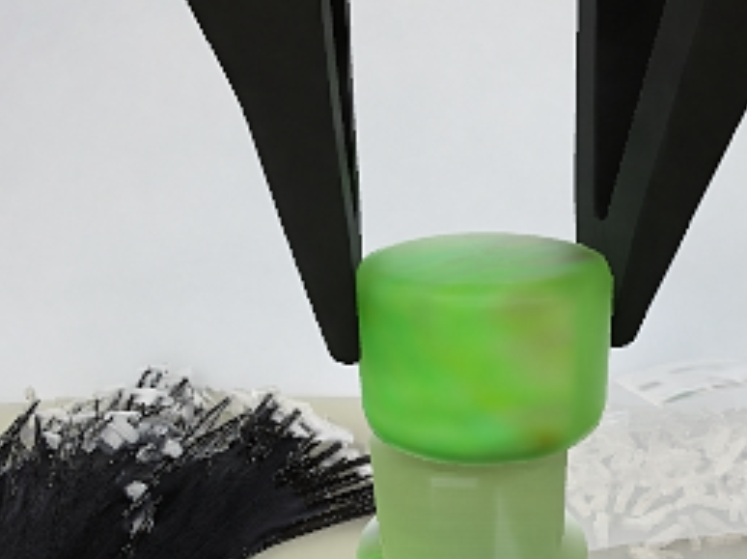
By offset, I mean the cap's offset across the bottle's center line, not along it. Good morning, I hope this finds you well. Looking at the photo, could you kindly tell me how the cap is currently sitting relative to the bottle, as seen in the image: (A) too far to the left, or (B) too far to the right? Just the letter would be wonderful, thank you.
B
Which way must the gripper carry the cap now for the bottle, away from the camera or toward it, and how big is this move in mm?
Toward the camera, 4 mm.
